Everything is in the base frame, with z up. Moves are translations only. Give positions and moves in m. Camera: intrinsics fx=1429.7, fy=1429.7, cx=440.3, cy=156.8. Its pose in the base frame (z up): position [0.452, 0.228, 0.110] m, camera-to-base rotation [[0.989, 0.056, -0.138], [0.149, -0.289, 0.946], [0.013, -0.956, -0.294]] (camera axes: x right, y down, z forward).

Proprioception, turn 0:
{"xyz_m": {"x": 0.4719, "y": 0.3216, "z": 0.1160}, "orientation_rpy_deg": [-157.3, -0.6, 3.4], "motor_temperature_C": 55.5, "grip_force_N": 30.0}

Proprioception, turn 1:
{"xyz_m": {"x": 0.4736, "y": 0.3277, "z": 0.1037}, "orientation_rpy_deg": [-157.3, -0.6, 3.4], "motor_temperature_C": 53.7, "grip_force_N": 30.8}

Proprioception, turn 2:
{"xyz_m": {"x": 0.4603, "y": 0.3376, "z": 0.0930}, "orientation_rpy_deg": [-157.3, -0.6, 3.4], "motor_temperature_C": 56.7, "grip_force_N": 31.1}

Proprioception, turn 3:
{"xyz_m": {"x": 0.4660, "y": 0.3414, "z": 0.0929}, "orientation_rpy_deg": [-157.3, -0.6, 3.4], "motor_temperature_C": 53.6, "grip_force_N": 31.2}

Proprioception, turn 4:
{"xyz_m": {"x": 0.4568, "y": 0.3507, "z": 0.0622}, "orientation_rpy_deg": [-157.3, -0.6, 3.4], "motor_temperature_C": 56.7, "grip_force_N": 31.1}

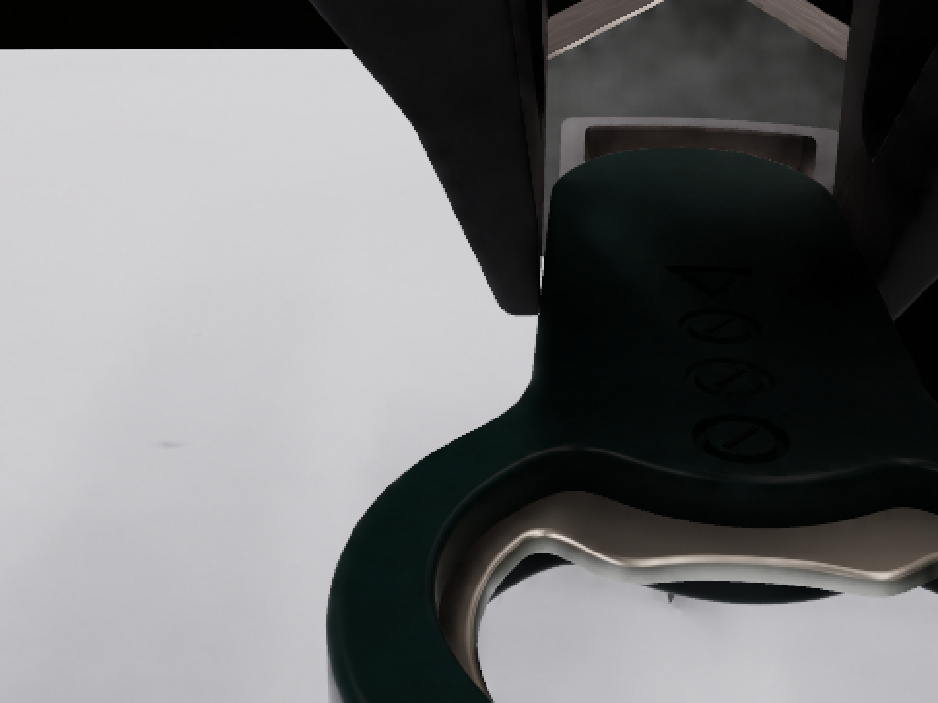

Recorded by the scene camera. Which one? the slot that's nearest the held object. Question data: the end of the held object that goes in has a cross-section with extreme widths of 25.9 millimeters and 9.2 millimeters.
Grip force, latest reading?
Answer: 31.1 N
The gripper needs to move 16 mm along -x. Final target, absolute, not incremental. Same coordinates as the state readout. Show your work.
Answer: Now at {"x": 0.4568, "y": 0.3507, "z": 0.0622}
Move by {"x": -0.0160, "y": 0.0000, "z": 0.0000}
x: 0.4568 - 0.0160 = 0.4408
y: 0.3507 + 0.0000 = 0.3507
z: 0.0622 + 0.0000 = 0.0622
Answer: {"x": 0.4408, "y": 0.3507, "z": 0.0622}
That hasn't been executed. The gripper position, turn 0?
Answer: {"x": 0.4719, "y": 0.3216, "z": 0.1160}
